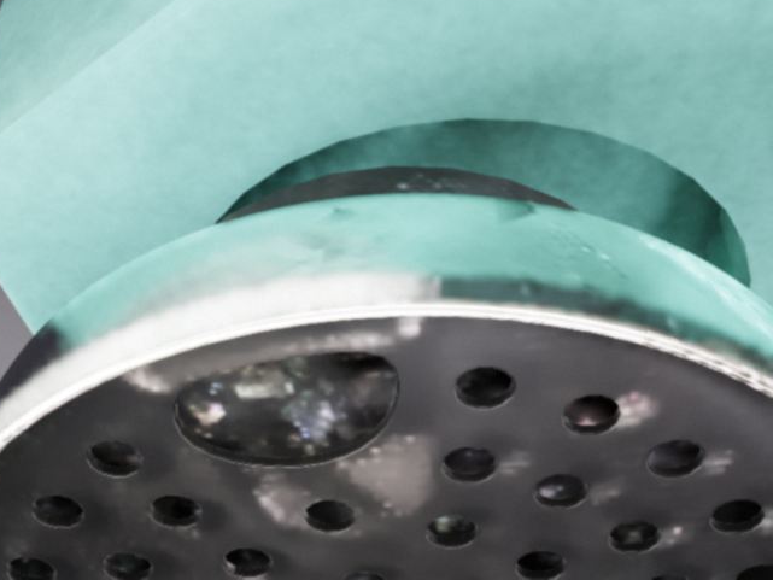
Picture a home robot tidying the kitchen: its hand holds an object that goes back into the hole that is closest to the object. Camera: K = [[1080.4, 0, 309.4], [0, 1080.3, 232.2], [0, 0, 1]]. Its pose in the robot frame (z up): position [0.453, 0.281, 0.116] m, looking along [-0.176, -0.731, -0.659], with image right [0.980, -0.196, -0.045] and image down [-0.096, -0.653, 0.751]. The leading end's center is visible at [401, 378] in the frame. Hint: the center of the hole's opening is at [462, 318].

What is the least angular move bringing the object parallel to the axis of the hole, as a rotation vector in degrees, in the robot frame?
[11, -2, 0]
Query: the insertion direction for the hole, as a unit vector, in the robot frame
[0.00, 0.00, -1.00]
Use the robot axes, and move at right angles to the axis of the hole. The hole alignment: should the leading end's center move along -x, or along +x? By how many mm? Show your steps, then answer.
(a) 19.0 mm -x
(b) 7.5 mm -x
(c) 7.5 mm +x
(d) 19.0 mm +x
Move right ≈ 7.5 mm, along [1.00, -0.09, 0.00]
Move farther from the camera ≈ -0.4 mm, along [-0.09, -1.00, 0.00]
x: 7.5 × 1.0 + -0.4 × -0.09 = 7.5 mm
Answer: c
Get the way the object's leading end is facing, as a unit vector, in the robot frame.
[-0.03, -0.19, -0.98]
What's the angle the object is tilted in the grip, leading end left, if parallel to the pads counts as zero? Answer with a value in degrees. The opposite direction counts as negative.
-1
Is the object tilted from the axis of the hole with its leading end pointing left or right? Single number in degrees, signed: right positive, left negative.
-1
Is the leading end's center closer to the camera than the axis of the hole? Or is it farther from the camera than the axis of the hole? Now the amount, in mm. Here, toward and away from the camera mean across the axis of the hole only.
0.4 mm farther
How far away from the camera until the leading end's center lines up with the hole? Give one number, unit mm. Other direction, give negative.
-0.4
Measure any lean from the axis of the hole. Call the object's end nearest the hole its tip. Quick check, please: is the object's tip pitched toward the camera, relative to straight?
No
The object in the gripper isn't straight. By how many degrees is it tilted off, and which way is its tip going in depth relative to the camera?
11°, tip away from the camera
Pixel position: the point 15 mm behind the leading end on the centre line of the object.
[404, 478]
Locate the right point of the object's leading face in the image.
[671, 370]
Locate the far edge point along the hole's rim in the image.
[462, 456]
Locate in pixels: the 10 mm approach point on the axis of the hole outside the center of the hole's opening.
[466, 387]
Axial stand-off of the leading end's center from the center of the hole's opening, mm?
8.4 mm
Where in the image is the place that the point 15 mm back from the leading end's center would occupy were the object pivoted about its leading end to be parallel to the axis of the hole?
[403, 493]
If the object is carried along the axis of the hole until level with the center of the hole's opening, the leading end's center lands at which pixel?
[401, 322]
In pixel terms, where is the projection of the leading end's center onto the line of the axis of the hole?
[465, 375]
